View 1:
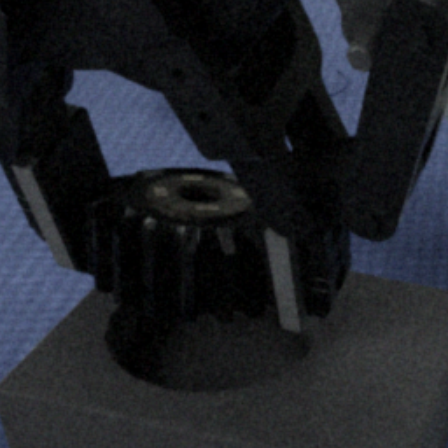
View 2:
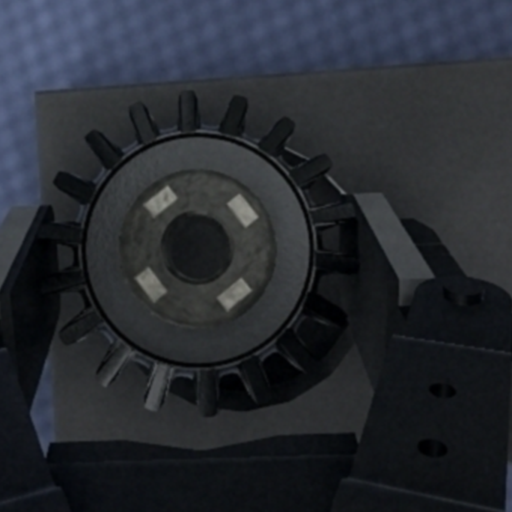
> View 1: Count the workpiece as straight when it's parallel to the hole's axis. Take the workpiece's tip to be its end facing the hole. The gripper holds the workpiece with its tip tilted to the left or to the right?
The tip is tilted to the left.

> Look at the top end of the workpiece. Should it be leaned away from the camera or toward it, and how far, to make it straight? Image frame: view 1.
Toward the camera, 6 degrees

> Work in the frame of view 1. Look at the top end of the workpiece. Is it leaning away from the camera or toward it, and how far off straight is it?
Away from the camera, 6 degrees

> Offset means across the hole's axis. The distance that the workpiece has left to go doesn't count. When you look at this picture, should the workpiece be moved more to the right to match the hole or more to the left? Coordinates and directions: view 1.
right

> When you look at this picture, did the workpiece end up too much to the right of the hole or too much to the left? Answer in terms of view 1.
left

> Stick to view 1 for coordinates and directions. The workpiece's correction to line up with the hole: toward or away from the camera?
Toward

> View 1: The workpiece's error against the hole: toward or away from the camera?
Away

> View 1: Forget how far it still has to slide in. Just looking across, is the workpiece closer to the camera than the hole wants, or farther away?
farther away
